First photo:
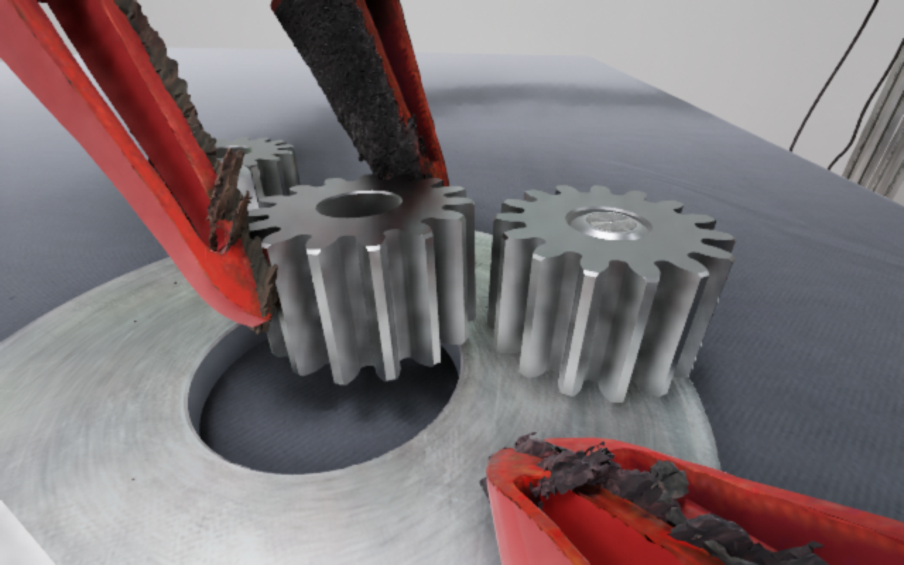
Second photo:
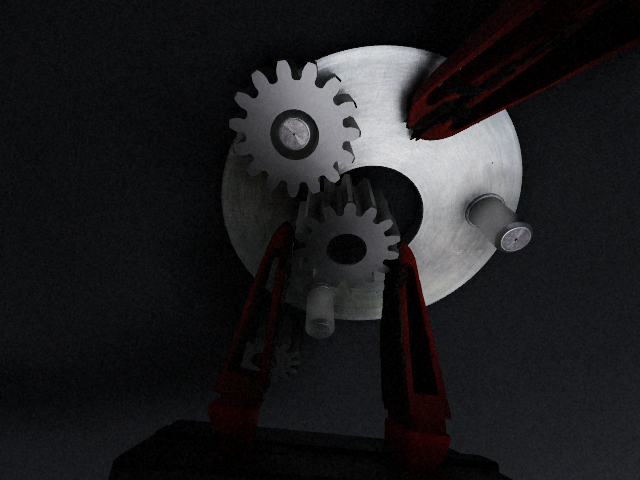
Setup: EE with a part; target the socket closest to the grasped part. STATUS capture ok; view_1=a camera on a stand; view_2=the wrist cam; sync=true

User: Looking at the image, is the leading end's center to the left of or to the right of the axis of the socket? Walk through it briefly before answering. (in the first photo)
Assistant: Leading end at (375, 318), socket at (331, 358)
Gap along the axis ≈ 2.8 mm
Pushed straight in, it lands at (376, 329)
Its miss has a component of 47.9 px to the right
Scale that way ≈ 5.0 px/mm
Offset = 47.9 / 5.0 = 9.6 mm
Answer: Right
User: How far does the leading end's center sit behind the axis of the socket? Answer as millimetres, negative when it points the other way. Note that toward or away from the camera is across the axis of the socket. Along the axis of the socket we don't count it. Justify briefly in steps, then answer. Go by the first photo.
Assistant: The first photo: leading end at (375, 318), socket at (331, 358)
The second photo: leading end at (343, 216), socket at (368, 219)
Let g be the gap along the axis, d the offset away from the first photo's camera, and s the offset to the right in the first photo
s ≈ 9.6 mm
In the first photo it looks 6.4 mm out along the axis: 0.77 g + 0.63 d - 0.04 s = 6.4
In the second photo it looks -10.3 mm across the axis (right is positive): -0.93 d - 0.36 s = -10.3
Solving: g = 2.8 mm, d = 7.4 mm
Answer: +7.4
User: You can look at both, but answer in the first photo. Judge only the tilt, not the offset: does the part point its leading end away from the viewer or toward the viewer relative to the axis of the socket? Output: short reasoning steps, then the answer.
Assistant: Leading end at (375, 318)
20 mm back along its center line: (363, 229)
If it were straight, that would be at (367, 231)
The difference has a component of 2.5 px away from the viewer
At about 2.2 px/mm, that's 2.5 / 2.2 = 1.1 mm
Its back end leans asin(1.1 / 20) = 3° that way, so its leading end points toward the viewer
Answer: Toward
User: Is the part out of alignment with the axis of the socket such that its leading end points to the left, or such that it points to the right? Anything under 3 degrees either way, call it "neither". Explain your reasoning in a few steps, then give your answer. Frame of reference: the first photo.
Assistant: Leading end at (375, 318)
20 mm back along its center line: (363, 229)
If it were straight, that would be at (367, 231)
The difference has a component of 3.6 px to the left
At about 5.36 px/mm, that's 3.6 / 5.36 = 0.7 mm
Its back end leans asin(0.7 / 20) = 2° that way, so its leading end points to the right
Answer: neither
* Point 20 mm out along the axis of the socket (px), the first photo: (317, 269)
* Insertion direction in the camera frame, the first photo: [-0.01, 0.86, 0.52]
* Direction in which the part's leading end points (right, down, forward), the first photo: [0.04, 0.88, 0.48]
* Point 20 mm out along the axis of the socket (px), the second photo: (374, 241)
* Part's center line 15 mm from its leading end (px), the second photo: (345, 235)
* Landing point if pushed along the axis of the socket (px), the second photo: (343, 214)
